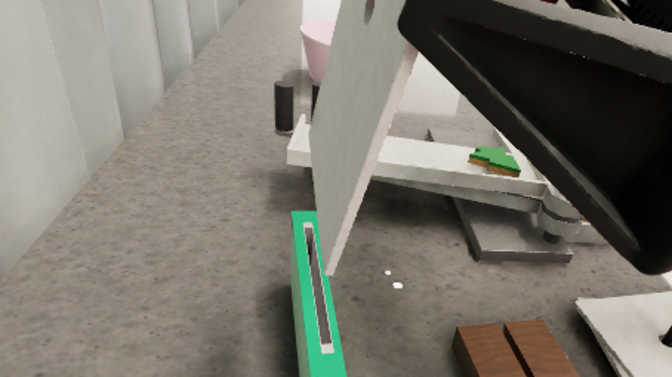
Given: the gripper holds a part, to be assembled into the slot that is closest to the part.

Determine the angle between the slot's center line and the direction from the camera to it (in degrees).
50°

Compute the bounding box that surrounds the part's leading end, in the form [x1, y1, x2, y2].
[308, 135, 333, 275]

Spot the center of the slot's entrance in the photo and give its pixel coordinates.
[316, 277]

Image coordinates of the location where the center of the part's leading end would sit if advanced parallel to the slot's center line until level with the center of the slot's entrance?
[315, 277]

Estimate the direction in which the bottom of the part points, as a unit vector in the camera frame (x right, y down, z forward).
[-0.37, 0.63, 0.69]

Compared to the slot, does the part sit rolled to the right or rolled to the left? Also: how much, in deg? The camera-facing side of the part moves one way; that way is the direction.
0°

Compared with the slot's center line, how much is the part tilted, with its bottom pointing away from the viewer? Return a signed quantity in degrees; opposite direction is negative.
12

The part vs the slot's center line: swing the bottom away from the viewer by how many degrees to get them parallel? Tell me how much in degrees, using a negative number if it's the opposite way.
-12

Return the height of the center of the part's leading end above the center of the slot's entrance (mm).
38 mm

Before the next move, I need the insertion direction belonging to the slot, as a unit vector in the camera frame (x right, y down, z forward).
[-0.17, 0.78, 0.60]

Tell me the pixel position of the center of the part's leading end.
[319, 196]

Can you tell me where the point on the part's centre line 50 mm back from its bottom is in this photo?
[356, 70]

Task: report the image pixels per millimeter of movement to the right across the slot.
2.5

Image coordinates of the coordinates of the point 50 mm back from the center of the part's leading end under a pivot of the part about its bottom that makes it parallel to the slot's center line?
[325, 50]
